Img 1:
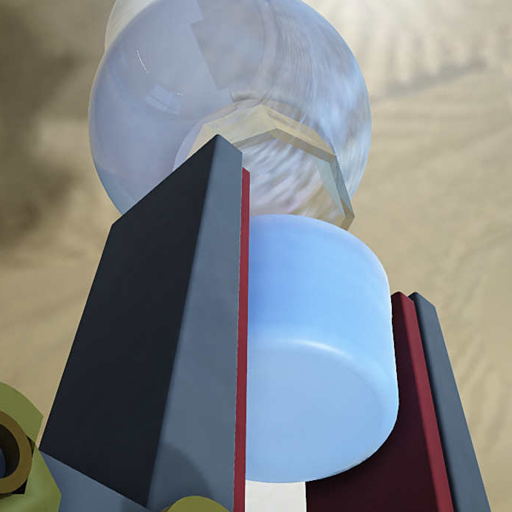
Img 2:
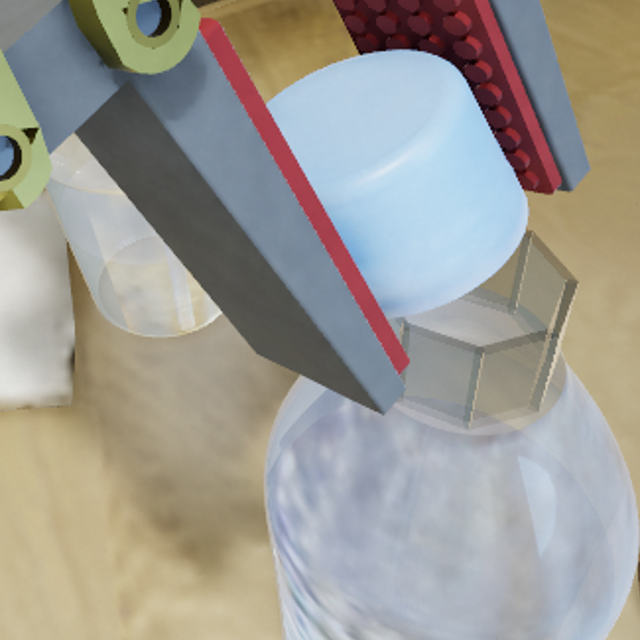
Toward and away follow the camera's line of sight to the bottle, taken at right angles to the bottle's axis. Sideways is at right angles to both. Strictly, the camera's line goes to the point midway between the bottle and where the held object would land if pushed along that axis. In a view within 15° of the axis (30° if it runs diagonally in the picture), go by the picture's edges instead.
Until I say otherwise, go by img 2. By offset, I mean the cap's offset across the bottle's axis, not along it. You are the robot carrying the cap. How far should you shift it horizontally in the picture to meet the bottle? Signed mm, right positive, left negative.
+9 mm

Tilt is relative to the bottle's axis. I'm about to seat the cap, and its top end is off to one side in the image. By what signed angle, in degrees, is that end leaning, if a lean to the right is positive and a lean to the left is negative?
-24°

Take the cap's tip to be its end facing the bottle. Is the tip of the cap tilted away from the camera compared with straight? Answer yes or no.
no

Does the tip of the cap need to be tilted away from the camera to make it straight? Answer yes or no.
yes

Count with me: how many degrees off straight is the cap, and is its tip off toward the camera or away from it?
3 degrees, toward the camera.
